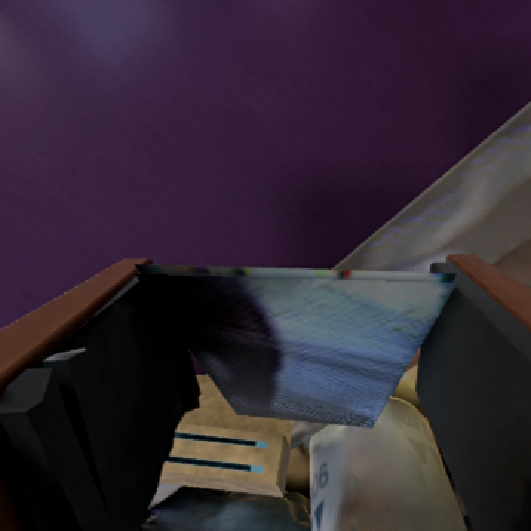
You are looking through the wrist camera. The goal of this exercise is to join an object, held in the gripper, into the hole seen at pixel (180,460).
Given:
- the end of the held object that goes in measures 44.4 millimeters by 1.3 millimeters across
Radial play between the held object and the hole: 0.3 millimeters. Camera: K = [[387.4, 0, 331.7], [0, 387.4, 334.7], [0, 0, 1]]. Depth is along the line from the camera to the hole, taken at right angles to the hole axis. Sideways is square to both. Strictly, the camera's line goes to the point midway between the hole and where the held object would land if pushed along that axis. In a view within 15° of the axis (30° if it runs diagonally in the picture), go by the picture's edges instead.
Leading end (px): (305, 420)
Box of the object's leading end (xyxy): [237, 415, 372, 427]
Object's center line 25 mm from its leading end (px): (304, 400)
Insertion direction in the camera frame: [-0.04, 0.50, 0.87]
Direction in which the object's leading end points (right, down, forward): [-0.05, 0.41, 0.91]
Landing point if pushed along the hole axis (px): (305, 423)
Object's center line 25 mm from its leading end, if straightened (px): (303, 392)

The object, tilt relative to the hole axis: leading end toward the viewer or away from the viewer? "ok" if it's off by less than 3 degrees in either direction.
Away

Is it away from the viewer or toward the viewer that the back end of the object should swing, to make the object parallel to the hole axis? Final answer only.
Away

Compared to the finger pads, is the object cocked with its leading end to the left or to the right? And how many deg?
1 degree left

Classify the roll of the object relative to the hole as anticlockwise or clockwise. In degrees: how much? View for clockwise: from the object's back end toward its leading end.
2 degrees anticlockwise

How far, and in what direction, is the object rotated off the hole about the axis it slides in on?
2 degrees counterclockwise

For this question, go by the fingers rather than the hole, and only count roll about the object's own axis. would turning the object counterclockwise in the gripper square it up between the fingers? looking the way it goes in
yes

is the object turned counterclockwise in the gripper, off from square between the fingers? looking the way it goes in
no

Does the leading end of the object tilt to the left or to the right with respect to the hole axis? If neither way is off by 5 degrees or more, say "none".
none

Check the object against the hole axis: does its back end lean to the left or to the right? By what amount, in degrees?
3 degrees left
